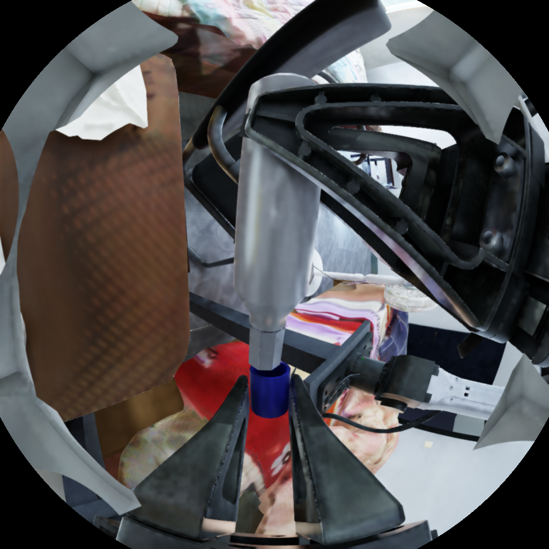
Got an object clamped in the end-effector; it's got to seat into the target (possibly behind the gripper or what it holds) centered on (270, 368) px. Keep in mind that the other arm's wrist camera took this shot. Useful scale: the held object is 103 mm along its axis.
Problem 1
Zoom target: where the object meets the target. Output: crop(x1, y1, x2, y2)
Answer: crop(180, 240, 370, 430)
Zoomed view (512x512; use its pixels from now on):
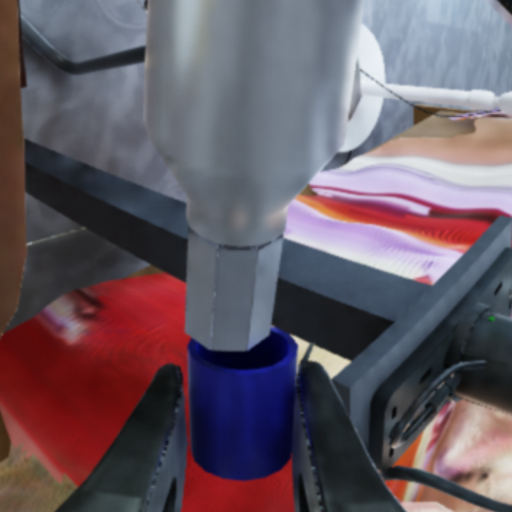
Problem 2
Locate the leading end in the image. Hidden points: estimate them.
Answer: (226, 322)
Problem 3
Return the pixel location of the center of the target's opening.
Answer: (243, 346)
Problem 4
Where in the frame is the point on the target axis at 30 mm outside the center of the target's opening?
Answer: (245, 167)
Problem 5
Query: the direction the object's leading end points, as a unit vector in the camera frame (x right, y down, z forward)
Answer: [-0.09, 0.95, 0.31]
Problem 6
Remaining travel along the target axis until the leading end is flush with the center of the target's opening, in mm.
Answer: 5.8 mm
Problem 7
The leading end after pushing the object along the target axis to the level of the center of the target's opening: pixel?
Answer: (226, 354)
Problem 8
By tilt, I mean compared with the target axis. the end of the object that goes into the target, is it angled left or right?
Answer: left
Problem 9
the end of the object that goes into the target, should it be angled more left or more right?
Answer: right
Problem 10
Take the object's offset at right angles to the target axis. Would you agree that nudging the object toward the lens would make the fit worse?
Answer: Yes
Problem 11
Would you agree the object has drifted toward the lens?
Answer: Yes
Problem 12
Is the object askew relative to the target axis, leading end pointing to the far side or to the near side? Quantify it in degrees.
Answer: far side, 15.0 degrees
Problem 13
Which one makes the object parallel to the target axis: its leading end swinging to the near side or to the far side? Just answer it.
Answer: near side
